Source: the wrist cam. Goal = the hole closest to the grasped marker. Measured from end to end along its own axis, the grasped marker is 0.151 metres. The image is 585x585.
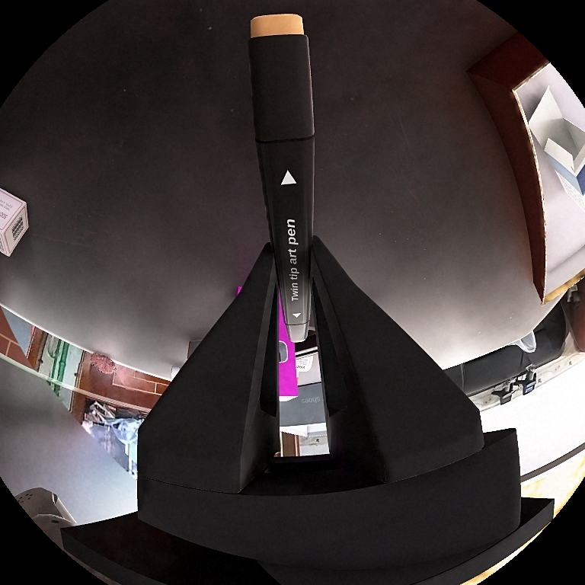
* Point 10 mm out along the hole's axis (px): [280, 347]
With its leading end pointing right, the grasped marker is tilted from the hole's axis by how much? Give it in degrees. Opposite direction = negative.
21
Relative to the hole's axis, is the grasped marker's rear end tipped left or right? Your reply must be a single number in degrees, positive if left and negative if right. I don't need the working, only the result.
21
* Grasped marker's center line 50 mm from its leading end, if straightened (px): [333, 293]
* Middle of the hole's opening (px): [276, 351]
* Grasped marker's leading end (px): [297, 335]
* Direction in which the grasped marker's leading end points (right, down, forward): [0.04, 0.55, 0.83]
